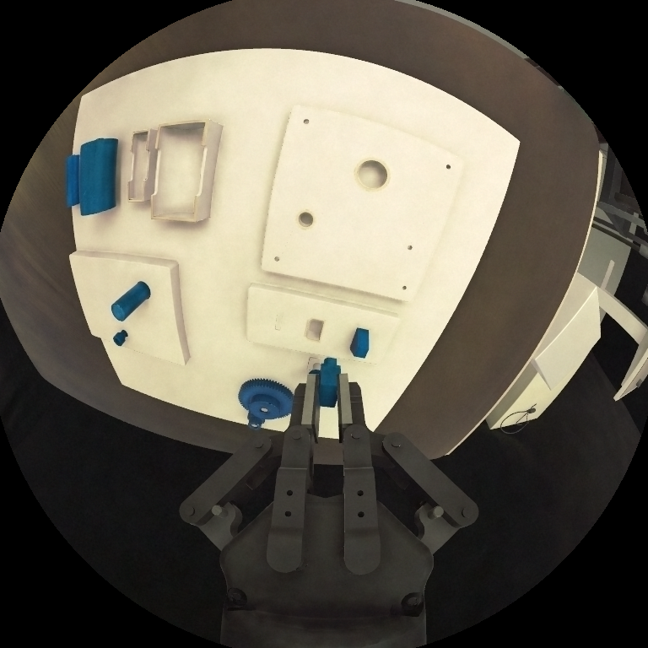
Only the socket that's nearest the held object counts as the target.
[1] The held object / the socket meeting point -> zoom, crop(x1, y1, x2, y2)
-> crop(280, 260, 420, 400)
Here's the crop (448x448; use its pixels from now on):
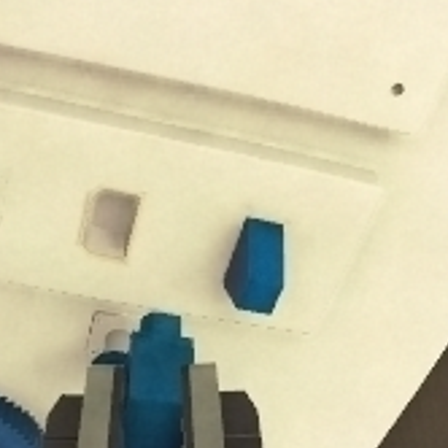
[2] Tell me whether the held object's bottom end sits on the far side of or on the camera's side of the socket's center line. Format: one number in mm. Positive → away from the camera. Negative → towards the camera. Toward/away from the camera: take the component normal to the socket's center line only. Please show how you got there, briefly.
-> Leading end at (155, 341), socket at (109, 225)
Gap along the axis ≈ 34.0 mm
Pushed straight in, it lands at (154, 242)
Its miss has a component of 15.8 px away from the camera
Scale that way ≈ 3.29 px/mm
Offset = 15.8 / 3.29 = 4.8 mm
Answer: +4.8
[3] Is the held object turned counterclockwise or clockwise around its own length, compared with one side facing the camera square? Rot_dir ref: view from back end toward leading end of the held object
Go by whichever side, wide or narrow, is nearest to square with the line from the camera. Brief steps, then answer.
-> Across its leading end, its midline runs from (136, 339) to (173, 344)
Square to the camera, that would run from (136, 341) to (174, 341)
So it's rolled about 9° clockwise
Answer: Clockwise
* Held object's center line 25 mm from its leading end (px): (153, 433)
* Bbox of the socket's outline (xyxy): [81, 190, 139, 260]
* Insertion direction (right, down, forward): [0.01, -0.57, 0.82]
